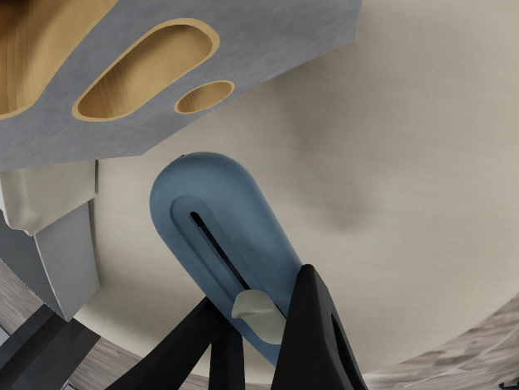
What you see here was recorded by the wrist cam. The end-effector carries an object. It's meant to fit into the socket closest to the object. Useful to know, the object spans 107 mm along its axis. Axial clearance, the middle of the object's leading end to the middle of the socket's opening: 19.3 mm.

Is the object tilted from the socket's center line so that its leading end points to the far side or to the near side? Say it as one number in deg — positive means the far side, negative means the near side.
-12

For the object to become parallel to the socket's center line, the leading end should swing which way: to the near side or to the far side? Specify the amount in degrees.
far side, 12°

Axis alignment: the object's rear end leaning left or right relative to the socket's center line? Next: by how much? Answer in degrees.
right, 9°

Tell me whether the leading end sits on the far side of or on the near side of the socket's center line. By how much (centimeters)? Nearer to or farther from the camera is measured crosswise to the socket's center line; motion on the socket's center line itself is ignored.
far side, 1.03 cm

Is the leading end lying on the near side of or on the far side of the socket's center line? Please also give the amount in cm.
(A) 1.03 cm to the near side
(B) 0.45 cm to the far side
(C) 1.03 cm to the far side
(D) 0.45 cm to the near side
C

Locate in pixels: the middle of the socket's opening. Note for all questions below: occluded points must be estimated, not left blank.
[141, 78]

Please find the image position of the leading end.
[174, 160]

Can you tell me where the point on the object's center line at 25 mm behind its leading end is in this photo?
[224, 239]

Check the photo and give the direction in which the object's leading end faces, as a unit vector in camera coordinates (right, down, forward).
[-0.47, -0.83, -0.28]

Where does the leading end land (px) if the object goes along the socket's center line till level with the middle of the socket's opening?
[150, 95]
